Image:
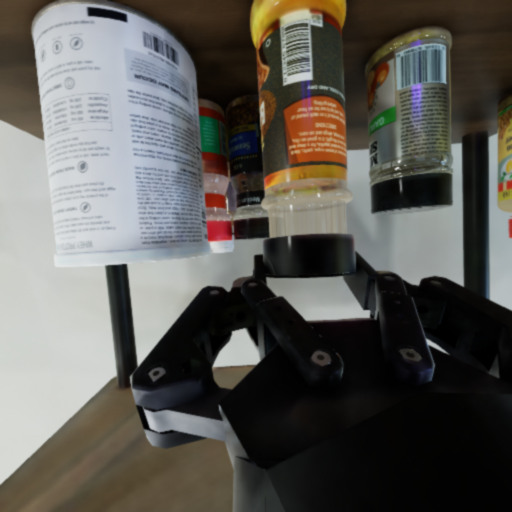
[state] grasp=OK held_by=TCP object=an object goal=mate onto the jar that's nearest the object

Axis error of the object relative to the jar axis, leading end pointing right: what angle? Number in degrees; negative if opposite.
0

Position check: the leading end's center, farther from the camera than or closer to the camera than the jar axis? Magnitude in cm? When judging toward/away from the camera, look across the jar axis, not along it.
Hard to tell from this view: somewhere between 1.60 cm closer and 0.50 cm farther. A closer look or another angle would help.

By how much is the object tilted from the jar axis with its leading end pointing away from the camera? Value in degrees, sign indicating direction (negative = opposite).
5

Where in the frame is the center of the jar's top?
(305, 207)

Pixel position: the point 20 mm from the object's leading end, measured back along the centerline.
(308, 271)

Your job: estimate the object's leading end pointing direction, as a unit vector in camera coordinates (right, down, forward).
[-0.04, -1.00, 0.03]

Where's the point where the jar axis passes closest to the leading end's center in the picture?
(307, 238)

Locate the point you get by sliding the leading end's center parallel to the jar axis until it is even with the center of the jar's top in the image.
(305, 207)
